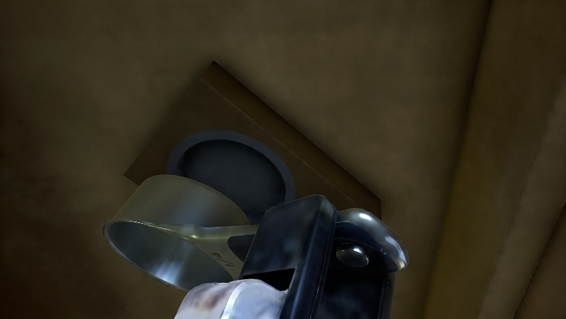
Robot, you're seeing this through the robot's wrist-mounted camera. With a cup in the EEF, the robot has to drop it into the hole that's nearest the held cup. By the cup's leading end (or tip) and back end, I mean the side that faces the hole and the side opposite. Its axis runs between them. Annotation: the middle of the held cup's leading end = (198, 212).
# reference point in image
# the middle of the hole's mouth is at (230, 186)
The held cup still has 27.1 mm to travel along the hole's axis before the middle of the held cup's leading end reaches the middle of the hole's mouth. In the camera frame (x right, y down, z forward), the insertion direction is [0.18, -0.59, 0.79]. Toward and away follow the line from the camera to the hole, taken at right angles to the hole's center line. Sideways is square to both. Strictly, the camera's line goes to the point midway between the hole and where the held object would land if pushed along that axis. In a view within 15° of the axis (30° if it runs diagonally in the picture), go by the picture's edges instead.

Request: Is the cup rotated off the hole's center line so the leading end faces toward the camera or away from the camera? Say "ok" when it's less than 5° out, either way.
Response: Toward
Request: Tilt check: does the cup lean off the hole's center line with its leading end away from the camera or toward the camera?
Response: Toward
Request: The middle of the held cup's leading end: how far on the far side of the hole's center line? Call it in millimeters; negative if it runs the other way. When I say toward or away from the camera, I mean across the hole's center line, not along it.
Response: -3.8
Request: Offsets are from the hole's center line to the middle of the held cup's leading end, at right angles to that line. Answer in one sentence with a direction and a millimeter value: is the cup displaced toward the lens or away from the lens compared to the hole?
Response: It is displaced 3.8 mm toward the lens.
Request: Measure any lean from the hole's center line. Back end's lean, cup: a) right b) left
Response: b
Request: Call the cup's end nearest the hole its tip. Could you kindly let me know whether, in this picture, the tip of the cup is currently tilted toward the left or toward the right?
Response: The tip is tilted toward the right.
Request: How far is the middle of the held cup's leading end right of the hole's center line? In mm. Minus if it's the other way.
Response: -8.6
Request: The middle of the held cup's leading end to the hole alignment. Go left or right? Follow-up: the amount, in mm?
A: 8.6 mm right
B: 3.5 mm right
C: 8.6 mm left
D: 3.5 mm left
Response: A
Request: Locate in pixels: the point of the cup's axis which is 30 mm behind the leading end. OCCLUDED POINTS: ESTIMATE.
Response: (164, 273)
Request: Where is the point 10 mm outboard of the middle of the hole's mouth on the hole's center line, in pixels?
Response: (224, 199)
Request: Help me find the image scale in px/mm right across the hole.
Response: 2.0
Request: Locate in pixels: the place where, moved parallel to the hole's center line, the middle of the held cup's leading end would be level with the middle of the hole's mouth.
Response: (216, 174)
